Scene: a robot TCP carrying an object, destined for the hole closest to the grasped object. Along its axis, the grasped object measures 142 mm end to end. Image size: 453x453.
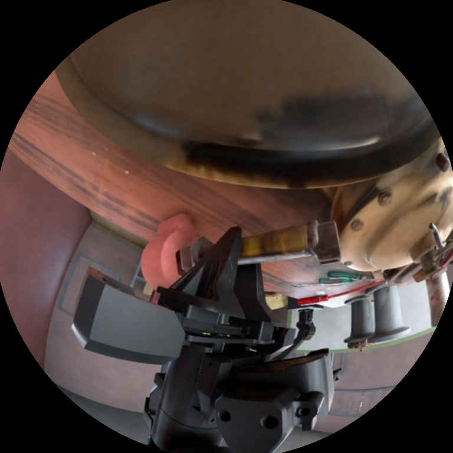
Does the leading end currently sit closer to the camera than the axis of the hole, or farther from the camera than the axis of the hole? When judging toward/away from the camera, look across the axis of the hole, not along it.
Farther

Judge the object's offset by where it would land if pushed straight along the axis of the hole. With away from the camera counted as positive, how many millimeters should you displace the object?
-2.7 mm

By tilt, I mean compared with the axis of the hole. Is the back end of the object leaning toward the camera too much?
Yes

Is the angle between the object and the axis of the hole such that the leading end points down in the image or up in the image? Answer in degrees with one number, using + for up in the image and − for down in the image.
1

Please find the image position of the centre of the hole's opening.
(190, 262)

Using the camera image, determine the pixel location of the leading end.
(194, 258)

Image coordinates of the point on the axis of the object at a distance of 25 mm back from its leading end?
(209, 255)

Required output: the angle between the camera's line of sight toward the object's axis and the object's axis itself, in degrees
39

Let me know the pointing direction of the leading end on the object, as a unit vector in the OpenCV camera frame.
[-0.76, 0.22, 0.61]

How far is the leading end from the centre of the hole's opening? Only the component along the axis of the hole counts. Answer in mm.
4.0 mm

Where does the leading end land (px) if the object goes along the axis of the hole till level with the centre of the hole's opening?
(191, 258)

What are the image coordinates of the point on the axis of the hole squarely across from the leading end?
(192, 261)
